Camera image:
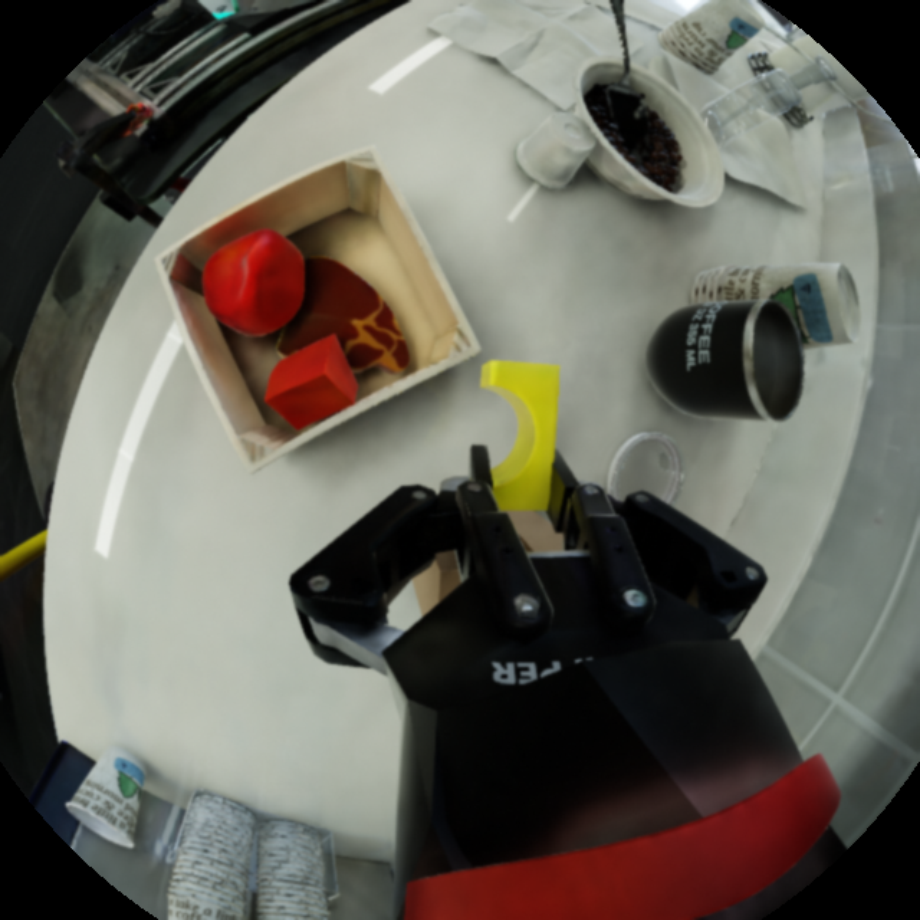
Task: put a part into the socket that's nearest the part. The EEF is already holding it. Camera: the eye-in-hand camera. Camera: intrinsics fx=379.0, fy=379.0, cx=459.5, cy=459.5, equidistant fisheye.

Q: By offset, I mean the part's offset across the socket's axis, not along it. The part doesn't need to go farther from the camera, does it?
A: Yes, it does.

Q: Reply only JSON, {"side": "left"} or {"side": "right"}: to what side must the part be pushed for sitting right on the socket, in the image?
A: {"side": "left"}
